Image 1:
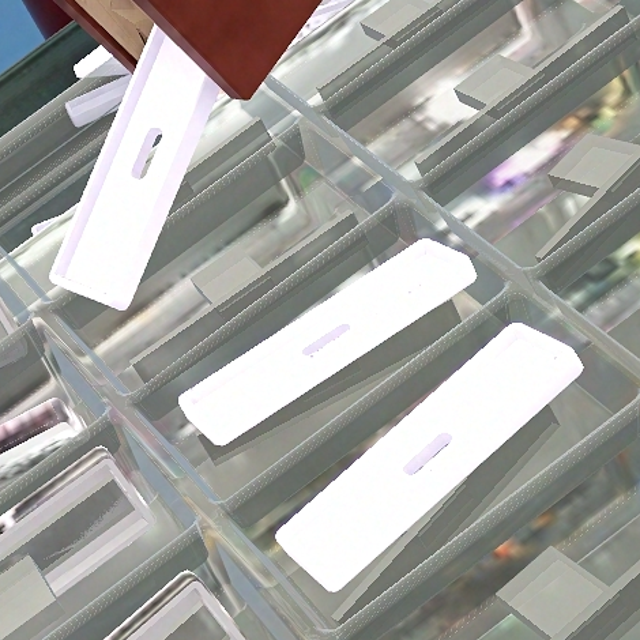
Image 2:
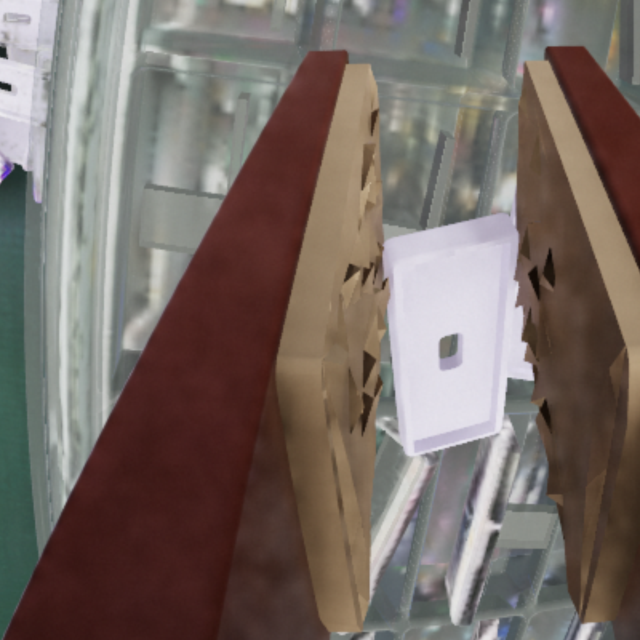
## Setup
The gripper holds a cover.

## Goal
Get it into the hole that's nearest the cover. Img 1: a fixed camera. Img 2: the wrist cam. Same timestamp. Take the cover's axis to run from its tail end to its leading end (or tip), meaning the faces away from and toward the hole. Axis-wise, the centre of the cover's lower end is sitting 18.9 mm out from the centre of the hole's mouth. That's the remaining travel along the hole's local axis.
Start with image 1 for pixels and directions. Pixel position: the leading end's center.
(155, 158)
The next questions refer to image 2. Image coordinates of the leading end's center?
(446, 340)
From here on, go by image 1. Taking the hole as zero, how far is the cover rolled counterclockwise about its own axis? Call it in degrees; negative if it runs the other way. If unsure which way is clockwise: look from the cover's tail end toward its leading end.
18
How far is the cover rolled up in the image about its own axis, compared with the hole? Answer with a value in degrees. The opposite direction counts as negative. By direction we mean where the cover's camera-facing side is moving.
18
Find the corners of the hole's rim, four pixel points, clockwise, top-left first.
(51, 310), (305, 122), (395, 193), (124, 396)
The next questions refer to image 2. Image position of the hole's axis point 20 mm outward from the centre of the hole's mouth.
(437, 333)
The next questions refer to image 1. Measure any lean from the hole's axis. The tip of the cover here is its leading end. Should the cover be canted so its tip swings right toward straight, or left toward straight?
Left
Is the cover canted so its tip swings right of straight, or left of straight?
Right
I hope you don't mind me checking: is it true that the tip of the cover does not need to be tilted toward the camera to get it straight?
No
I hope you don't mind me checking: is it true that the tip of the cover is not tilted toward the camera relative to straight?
Yes
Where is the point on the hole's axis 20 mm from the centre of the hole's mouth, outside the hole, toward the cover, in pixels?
(155, 139)
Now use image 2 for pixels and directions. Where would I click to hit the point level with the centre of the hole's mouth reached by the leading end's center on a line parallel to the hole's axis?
(399, 272)
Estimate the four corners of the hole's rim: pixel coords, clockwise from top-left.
(328, 89), (497, 109), (442, 403), (288, 402)
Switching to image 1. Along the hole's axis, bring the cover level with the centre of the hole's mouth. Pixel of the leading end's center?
(216, 265)
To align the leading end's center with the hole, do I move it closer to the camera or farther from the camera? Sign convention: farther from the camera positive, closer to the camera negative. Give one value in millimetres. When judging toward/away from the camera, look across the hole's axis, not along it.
2
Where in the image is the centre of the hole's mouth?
(218, 253)
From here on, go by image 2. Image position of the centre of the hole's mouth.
(389, 262)
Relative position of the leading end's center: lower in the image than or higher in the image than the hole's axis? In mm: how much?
lower, 2 mm
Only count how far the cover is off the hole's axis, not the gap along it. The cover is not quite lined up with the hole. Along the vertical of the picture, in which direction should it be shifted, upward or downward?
Upward
